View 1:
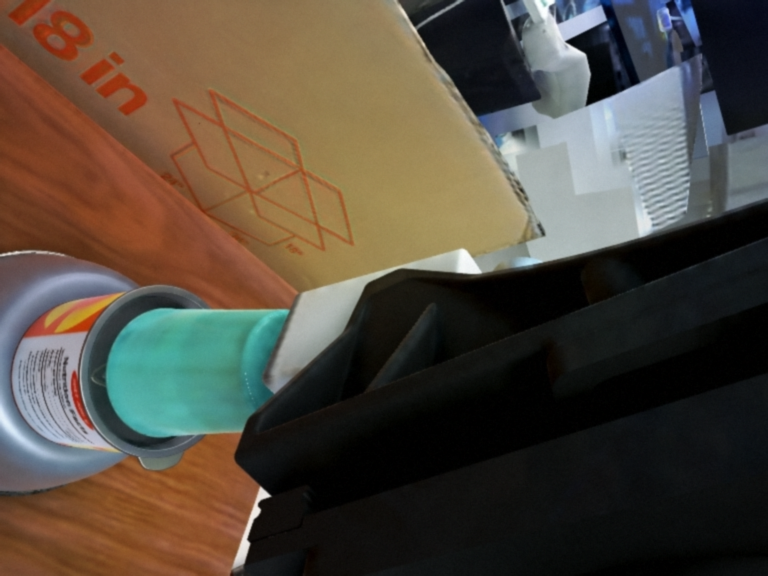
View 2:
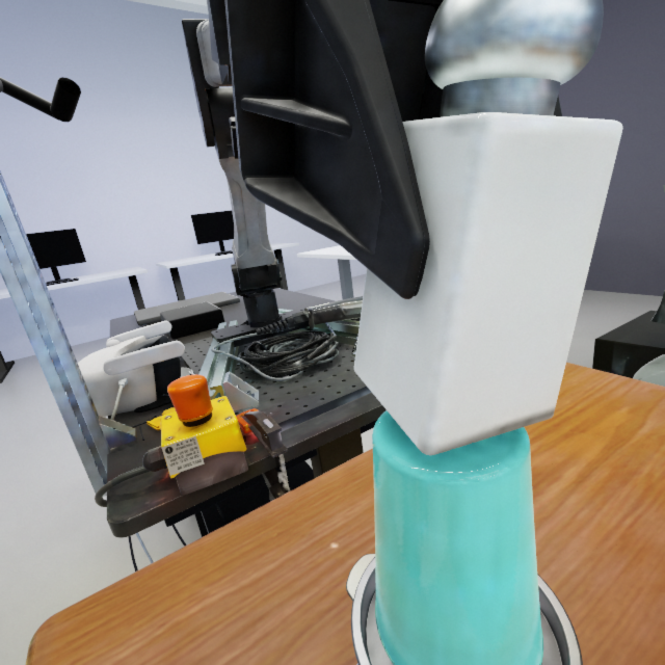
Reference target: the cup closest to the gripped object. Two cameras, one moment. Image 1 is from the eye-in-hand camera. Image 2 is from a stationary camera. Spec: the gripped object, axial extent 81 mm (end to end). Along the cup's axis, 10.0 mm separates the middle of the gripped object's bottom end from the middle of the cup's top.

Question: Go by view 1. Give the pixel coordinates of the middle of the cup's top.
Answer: [291, 369]
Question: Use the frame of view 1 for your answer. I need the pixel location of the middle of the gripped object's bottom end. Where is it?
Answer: [314, 368]
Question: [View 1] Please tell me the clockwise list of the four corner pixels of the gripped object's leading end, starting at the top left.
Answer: [296, 291], [359, 359], [333, 448], [258, 381]
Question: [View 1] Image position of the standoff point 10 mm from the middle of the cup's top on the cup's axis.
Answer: [314, 368]
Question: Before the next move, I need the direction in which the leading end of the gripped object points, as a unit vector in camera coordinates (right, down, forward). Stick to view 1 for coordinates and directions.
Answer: [-0.82, 0.28, 0.50]
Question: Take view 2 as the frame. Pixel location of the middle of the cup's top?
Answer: [446, 426]
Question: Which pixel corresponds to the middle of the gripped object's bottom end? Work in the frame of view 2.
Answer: [444, 391]
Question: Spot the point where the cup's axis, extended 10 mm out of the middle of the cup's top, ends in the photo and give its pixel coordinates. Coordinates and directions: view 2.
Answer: [444, 392]
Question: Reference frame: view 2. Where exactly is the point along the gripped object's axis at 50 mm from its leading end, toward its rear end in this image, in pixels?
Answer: [483, 174]
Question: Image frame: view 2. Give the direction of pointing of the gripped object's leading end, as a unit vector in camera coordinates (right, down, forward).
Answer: [-0.01, 0.90, 0.44]
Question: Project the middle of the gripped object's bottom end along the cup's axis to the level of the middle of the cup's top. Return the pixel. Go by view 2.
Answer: [445, 426]
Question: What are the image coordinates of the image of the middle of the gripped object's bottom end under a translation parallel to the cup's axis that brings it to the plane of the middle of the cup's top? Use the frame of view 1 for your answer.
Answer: [291, 369]
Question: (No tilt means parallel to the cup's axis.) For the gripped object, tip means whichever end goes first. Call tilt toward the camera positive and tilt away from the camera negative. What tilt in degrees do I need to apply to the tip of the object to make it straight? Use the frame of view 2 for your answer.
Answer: +6.1°
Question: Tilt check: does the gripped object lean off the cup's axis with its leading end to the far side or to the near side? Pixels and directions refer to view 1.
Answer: near side
